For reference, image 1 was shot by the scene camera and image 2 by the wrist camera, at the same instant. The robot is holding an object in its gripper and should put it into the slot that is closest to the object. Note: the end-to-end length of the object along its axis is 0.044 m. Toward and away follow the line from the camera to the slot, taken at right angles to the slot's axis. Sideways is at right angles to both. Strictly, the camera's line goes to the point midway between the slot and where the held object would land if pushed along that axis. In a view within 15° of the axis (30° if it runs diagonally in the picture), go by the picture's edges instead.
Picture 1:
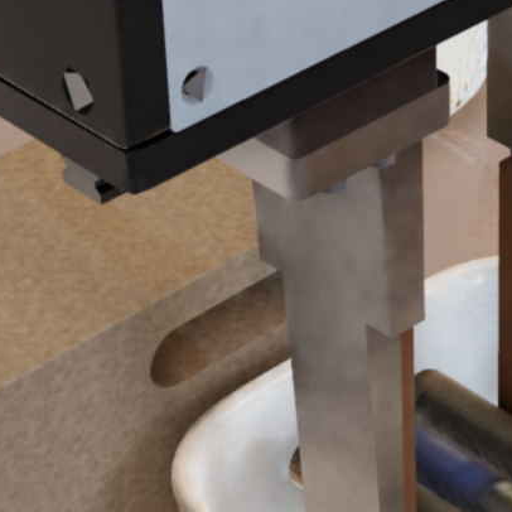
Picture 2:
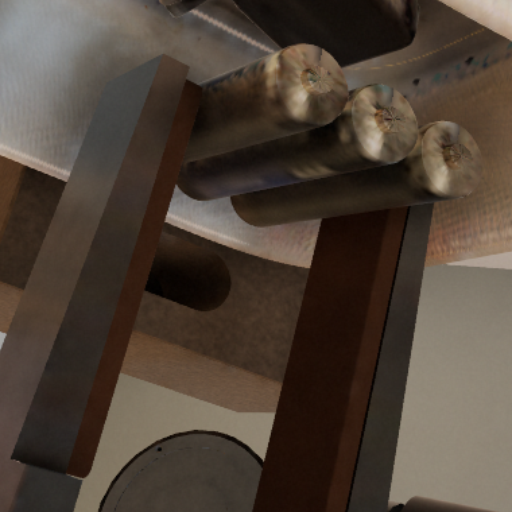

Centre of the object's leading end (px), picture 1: (365, 424)
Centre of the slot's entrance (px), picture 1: (231, 324)
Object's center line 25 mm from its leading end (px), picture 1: (485, 500)
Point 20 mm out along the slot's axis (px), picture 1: (325, 385)
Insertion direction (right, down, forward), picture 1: [-0.65, -0.43, 0.62]
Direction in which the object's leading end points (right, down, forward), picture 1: [-0.62, -0.39, 0.68]
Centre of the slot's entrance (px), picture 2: (148, 258)
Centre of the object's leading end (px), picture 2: (198, 170)
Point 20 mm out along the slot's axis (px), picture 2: (205, 241)
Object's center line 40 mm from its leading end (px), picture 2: (368, 126)
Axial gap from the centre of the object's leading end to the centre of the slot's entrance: 23.1 mm
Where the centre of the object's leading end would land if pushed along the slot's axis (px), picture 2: (133, 198)
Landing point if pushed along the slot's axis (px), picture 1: (258, 354)

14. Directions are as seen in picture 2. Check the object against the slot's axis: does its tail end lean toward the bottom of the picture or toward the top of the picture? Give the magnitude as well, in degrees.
Down, 4.6 degrees

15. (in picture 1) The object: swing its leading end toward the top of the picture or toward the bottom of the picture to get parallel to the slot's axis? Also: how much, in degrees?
Up, 0.9 degrees

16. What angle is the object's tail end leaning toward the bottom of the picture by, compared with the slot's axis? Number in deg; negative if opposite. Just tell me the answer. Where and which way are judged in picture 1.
-0.9

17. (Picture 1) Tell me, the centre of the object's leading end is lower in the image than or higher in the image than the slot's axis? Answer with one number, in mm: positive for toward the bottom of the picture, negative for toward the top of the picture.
1.6

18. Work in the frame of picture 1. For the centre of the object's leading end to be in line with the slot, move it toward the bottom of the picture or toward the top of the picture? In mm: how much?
Up, 1.6 mm
